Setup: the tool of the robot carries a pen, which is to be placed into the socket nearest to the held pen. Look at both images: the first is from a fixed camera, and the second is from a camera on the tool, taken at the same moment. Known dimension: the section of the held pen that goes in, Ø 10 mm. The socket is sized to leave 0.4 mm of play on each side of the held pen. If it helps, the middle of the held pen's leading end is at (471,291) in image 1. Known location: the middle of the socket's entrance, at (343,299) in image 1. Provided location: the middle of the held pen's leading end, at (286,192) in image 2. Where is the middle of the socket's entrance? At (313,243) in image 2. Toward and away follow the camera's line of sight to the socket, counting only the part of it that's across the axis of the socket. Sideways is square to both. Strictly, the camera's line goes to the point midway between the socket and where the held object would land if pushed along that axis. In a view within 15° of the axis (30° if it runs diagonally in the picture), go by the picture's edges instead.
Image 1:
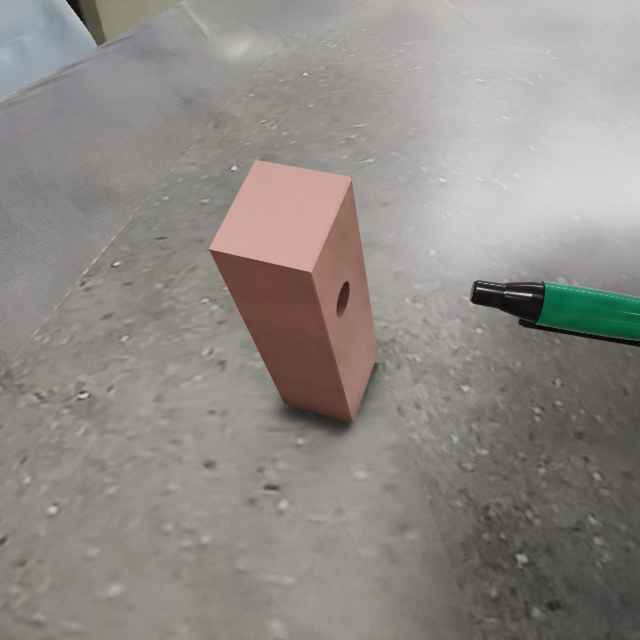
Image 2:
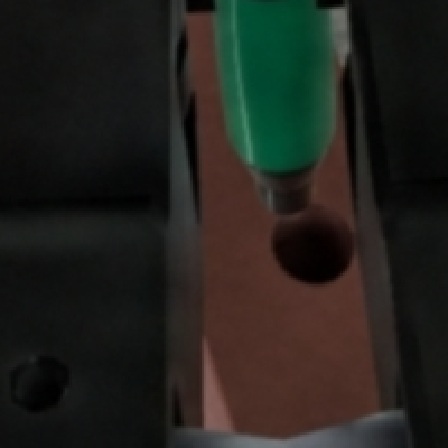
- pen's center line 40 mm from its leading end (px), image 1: (624,316)
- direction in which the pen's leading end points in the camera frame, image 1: [-0.98, -0.17, 0.09]
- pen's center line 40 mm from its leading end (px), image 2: (272,20)
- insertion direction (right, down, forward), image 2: [-0.12, 0.46, 0.88]
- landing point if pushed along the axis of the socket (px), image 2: (243,282)
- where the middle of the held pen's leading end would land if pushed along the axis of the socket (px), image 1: (353,265)
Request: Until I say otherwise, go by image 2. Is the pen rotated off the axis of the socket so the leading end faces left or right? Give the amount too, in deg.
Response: right, 12°
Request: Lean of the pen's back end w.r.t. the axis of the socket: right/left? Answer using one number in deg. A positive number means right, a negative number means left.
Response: -12
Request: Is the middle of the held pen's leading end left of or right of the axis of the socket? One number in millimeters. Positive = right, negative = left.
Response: -5.6
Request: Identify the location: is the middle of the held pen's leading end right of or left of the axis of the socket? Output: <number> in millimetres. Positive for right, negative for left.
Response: -5.6
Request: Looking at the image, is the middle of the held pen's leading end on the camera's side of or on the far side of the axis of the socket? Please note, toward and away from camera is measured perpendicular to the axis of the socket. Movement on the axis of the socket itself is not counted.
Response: camera's side
